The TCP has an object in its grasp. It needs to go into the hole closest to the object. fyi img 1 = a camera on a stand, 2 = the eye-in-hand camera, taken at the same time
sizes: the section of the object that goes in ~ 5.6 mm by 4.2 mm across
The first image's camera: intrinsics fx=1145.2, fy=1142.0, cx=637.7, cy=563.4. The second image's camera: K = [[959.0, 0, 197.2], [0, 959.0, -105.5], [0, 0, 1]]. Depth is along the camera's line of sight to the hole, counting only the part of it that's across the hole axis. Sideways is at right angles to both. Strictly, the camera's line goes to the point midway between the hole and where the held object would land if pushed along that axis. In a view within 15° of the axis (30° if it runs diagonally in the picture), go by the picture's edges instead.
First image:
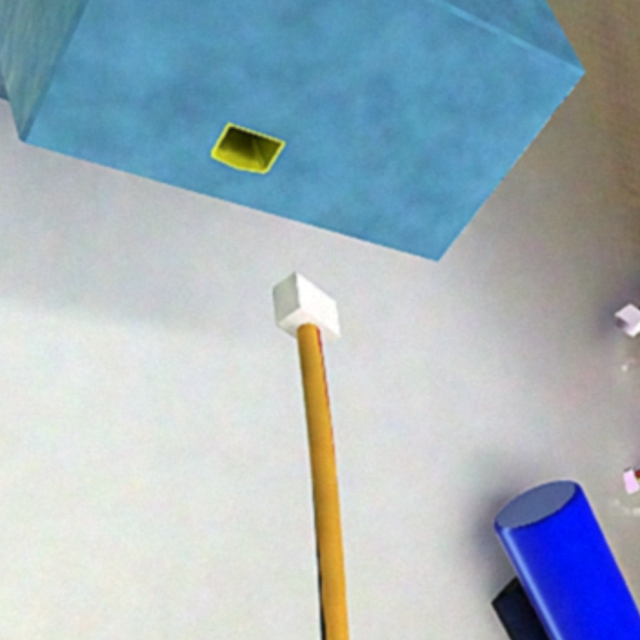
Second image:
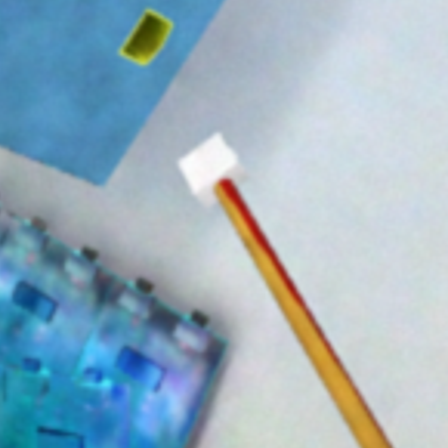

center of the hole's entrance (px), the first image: [246, 150]
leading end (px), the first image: [302, 295]
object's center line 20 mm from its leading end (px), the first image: [335, 439]
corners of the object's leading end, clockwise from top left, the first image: [269, 290], [295, 269], [335, 299], [309, 319]
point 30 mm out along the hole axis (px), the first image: [318, 348]
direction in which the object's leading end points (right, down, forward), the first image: [-0.31, -0.79, 0.53]
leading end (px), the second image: [204, 154]
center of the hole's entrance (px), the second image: [147, 38]
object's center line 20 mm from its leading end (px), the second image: [280, 287]
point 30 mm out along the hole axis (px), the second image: [262, 147]
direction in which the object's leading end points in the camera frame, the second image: [-0.35, -0.39, 0.85]
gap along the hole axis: 28.1 mm
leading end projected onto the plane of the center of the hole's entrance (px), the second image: [105, 48]
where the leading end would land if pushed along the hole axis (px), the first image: [233, 106]
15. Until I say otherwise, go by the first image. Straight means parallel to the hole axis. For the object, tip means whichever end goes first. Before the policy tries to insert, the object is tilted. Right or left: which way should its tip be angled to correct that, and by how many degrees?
Left, 4.8 degrees
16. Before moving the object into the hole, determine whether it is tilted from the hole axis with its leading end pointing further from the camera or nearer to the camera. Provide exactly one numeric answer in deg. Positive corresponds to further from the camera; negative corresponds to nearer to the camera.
8.1
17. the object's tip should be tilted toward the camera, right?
yes
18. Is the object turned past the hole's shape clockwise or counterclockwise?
clockwise
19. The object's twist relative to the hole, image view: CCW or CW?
CW
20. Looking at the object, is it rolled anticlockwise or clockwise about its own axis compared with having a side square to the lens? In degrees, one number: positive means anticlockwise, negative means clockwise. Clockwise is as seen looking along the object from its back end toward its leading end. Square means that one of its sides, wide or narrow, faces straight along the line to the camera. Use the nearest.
34.9
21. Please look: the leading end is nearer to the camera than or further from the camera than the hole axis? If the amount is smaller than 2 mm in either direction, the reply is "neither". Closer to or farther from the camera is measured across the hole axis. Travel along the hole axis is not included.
nearer
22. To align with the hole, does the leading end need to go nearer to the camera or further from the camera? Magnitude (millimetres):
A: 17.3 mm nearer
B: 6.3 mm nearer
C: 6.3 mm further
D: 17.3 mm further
C
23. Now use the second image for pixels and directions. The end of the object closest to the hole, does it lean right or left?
It leans right.
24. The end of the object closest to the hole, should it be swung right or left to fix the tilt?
It should be swung left.
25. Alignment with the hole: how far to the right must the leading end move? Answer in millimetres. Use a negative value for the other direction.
5.1
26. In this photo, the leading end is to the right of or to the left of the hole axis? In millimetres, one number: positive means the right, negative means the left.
-5.1
